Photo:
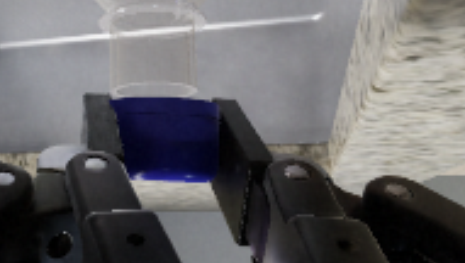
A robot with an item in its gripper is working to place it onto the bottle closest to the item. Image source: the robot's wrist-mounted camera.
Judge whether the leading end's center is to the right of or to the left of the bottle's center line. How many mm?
2.2 mm right

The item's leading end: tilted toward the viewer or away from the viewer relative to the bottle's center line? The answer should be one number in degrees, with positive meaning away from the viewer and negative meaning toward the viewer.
-4

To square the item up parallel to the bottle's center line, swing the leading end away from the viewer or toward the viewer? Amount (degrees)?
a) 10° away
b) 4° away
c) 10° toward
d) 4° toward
b

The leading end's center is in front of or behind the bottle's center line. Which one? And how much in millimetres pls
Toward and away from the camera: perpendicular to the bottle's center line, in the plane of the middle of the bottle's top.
Unclear from this view: probably between 19.0 mm in front and 4.0 mm in front. A closer look or another angle would help.
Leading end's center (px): (162, 103)
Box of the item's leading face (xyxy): [105, 96, 219, 109]
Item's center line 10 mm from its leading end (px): (161, 141)
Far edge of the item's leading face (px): (162, 109)
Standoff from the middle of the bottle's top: 6.2 mm
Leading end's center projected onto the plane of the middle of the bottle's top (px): (161, 81)
